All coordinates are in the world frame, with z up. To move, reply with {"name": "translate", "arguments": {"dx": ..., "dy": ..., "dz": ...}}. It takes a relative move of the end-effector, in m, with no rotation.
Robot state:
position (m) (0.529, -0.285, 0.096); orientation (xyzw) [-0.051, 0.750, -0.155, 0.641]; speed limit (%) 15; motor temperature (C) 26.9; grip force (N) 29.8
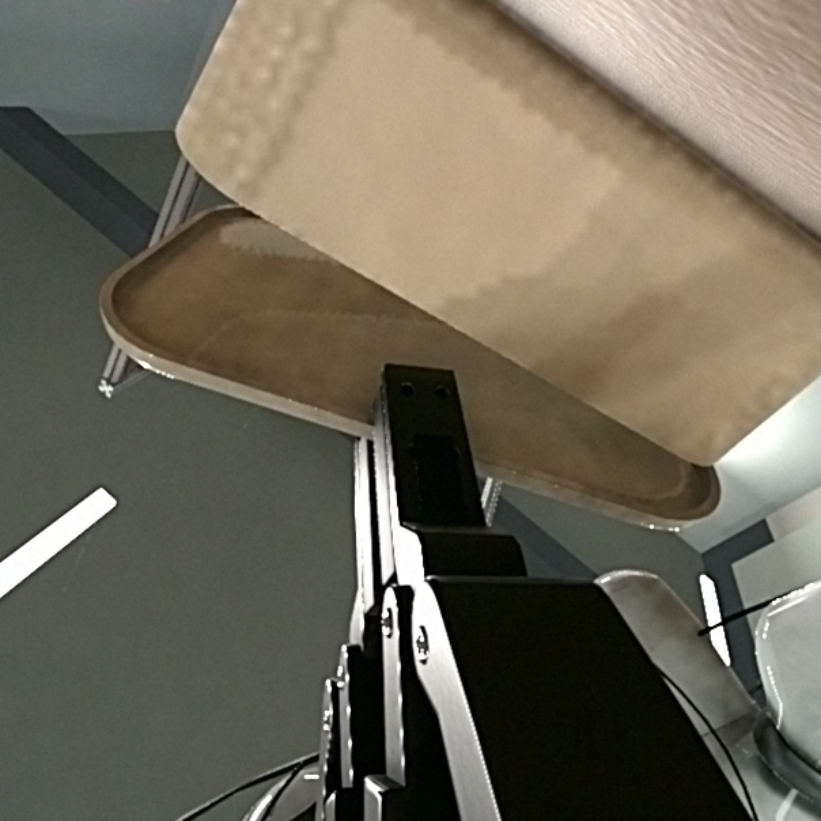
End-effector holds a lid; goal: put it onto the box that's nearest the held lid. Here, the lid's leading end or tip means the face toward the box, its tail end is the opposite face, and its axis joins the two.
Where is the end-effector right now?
(0.529, -0.285, 0.096)

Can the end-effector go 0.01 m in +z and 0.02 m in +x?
{"name": "translate", "arguments": {"dx": 0.020, "dy": 0.000, "dz": 0.010}}
